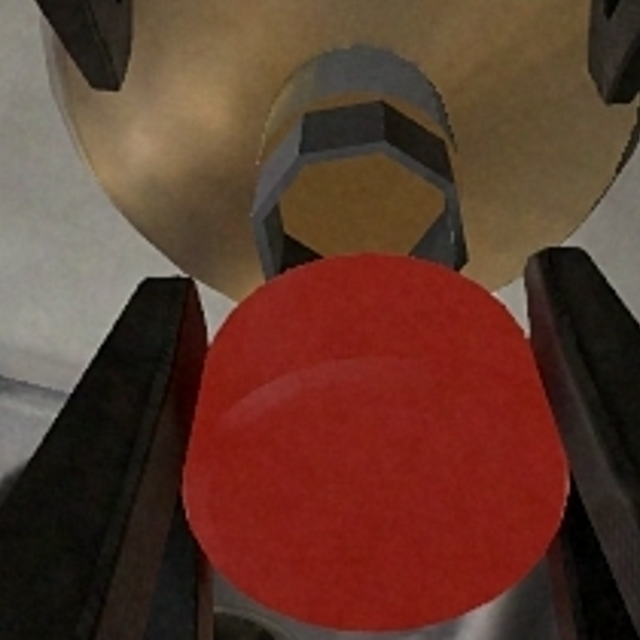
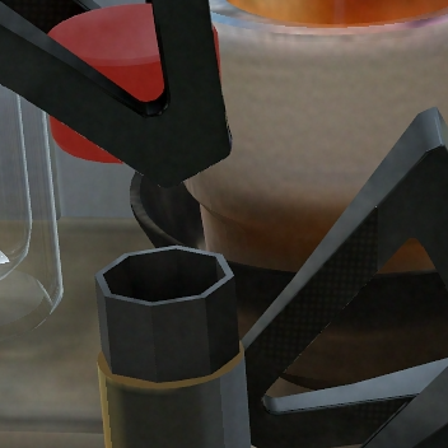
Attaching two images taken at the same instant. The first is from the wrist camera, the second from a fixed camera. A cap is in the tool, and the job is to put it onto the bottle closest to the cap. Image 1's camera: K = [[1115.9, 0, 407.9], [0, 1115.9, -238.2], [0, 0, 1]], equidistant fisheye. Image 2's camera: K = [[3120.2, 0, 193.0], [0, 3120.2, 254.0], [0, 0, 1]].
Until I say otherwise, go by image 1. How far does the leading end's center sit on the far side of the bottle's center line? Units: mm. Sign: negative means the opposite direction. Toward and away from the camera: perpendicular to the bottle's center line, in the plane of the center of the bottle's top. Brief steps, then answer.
Image 1: leading end at (369, 387), bottle at (360, 241)
Image 2: leading end at (138, 132), bottle at (163, 274)
Let g be the gap along the axis, d the offset away from image 1's camera, and s the offset to the right in image 1
s ≈ 0.3 mm
In image 1 it looks 14.7 mm out along the axis: 0.42 g + 0.91 d = 14.7
In image 2 it looks 26.4 mm out along the axis: 0.91 g - 0.01 d - 0.42 s = 26.4
Solving: g = 29.2 mm, d = 2.7 mm
=> +2.7

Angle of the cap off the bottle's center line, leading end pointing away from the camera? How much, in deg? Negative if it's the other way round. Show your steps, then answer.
If it were straight, the cap would be seen about 33° from end-on
It's seen about 33° from end-on
Its rear end leans 33 - 33 = 0°
=> 0

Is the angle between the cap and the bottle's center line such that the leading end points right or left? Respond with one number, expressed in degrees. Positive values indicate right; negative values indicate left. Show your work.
Leading end at (369, 387)
20 mm back along its center line: (377, 512)
If it were straight, that would be at (375, 511)
The difference has a component of 2.3 px right
At about 12.47 px/mm, that's 2.3 / 12.47 = 0.2 mm
Its rear end leans asin(0.2 / 20) = 1° that way, so its leading end points left
=> -1
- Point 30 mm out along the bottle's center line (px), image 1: (365, 369)
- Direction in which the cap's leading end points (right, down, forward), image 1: [-0.06, -0.01, 1.00]
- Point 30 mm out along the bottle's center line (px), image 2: (151, 127)
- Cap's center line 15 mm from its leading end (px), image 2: (131, 56)
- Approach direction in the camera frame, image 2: [0.07, 0.91, 0.42]
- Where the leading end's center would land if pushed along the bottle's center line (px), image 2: (150, 276)
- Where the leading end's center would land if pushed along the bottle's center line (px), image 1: (363, 259)
